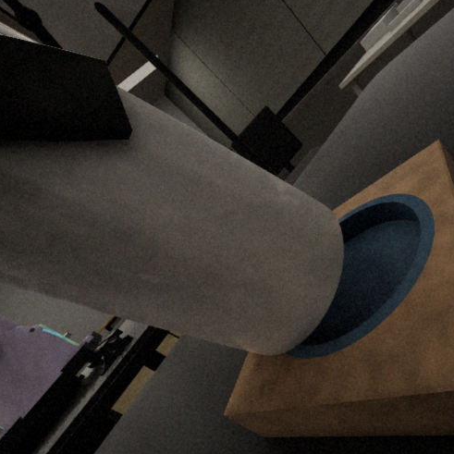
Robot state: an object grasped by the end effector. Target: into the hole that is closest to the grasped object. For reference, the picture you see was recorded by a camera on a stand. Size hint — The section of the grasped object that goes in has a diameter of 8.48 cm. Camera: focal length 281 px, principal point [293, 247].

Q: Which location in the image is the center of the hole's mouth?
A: [339, 266]
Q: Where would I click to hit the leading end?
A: [282, 273]
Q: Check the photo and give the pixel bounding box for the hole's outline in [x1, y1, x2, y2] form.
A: [280, 202, 420, 345]
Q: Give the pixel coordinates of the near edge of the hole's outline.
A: [389, 298]
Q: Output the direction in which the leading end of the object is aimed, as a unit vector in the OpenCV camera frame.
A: [0.74, 0.37, 0.57]
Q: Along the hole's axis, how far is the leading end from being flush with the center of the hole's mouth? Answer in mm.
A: 14 mm
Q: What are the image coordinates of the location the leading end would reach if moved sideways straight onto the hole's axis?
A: [319, 248]
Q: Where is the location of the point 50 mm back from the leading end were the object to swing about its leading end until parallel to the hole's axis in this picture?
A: [208, 211]
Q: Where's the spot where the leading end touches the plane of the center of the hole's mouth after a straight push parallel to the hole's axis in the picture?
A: [301, 288]
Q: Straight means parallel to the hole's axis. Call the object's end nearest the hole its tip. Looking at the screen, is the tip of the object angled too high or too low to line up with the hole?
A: Too high
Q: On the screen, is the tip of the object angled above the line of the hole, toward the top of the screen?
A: Yes
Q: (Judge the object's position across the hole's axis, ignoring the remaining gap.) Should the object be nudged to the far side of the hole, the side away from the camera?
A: No
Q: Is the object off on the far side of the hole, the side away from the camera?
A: Yes
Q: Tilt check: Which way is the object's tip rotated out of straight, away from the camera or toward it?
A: The tip is rotated 16° away from the camera.
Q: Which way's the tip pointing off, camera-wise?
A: Away from the camera.
